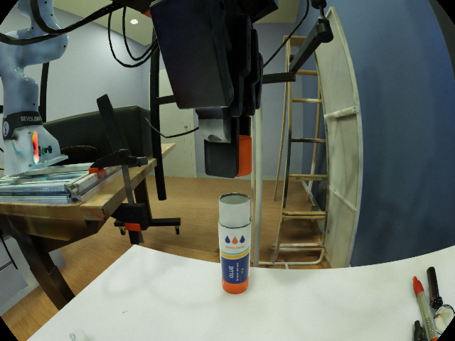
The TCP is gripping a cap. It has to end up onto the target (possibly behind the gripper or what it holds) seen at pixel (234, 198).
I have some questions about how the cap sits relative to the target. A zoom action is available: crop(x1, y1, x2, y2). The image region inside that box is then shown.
crop(200, 130, 300, 230)
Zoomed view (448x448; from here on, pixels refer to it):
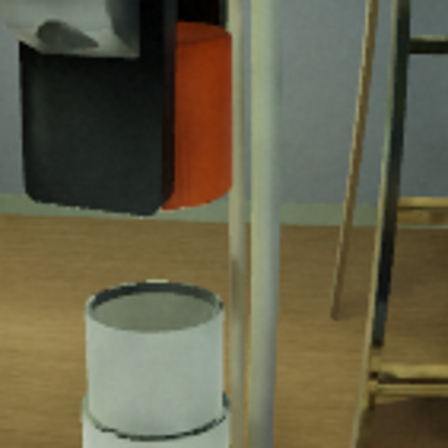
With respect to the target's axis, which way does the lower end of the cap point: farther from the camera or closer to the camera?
farther
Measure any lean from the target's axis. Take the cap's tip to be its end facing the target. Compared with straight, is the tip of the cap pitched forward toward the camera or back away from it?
The tip is pitched back away from the camera.
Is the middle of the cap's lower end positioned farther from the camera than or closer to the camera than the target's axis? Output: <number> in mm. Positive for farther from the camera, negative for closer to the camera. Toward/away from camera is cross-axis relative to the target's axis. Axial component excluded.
-0.1
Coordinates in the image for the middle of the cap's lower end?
(149, 183)
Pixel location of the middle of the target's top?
(154, 304)
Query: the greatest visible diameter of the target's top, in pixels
137
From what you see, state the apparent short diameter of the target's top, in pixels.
51
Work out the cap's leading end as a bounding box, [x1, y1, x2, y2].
[66, 159, 233, 212]
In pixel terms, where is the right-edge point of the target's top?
(223, 303)
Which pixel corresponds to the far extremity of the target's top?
(153, 280)
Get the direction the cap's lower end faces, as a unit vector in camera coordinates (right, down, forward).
[0.03, 0.95, 0.32]
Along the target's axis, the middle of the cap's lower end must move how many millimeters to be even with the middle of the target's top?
21.5 mm
